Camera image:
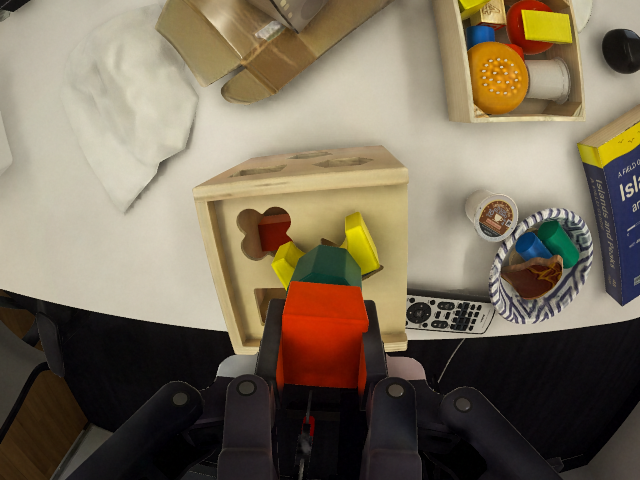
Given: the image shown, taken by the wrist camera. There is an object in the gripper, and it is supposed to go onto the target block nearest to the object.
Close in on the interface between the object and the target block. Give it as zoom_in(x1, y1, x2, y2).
zoom_in(190, 170, 440, 420)
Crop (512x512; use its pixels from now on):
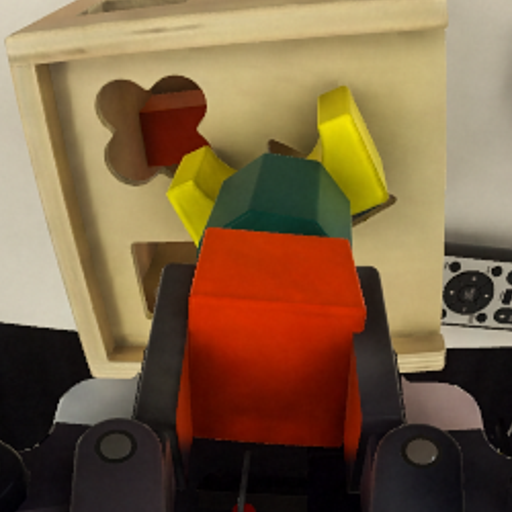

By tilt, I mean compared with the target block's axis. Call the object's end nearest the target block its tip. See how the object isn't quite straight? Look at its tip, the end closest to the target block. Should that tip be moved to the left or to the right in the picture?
Right

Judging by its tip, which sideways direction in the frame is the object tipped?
Left

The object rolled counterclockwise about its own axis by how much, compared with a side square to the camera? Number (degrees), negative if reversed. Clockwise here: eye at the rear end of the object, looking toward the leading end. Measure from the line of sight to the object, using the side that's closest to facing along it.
-4

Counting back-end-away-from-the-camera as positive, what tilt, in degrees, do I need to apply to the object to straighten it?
6 degrees

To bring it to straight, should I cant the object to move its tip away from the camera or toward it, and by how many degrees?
Tip toward the camera, 6°

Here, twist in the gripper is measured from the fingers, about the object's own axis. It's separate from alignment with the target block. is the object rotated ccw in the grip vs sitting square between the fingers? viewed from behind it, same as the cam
no

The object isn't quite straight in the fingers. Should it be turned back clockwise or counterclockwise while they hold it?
It should be turned back counterclockwise, 4 degrees.

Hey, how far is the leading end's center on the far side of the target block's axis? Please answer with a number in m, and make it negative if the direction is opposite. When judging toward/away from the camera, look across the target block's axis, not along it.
-0.0123

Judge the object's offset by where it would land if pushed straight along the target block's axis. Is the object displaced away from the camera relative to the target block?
No
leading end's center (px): (271, 297)
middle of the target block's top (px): (270, 285)
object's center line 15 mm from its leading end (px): (271, 336)
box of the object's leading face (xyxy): [199, 225, 350, 362]
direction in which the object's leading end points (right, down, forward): [0.01, -0.27, 0.96]
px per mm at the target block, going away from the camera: 3.4
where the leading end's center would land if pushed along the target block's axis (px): (278, 242)
